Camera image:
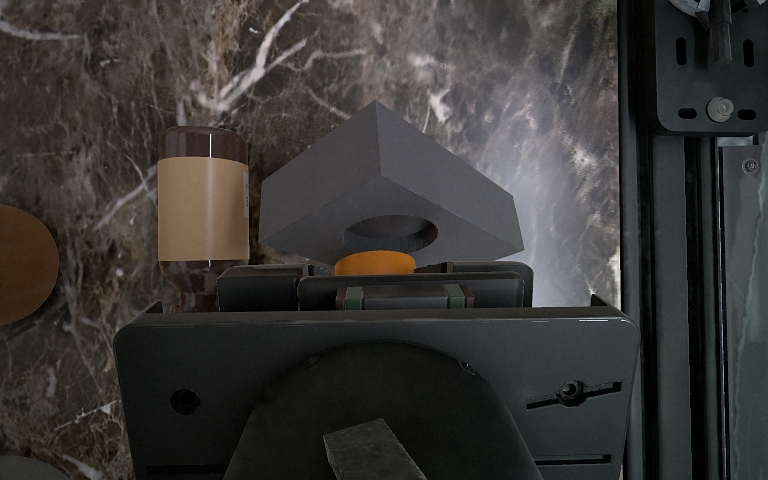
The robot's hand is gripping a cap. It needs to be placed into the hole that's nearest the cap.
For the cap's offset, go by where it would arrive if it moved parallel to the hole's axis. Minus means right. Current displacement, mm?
7 mm
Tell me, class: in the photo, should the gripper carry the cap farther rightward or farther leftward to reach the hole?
It should carry it farther rightward.
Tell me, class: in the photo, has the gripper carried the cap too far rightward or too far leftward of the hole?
It has carried it too far leftward.
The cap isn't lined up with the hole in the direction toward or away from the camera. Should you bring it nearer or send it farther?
Nearer
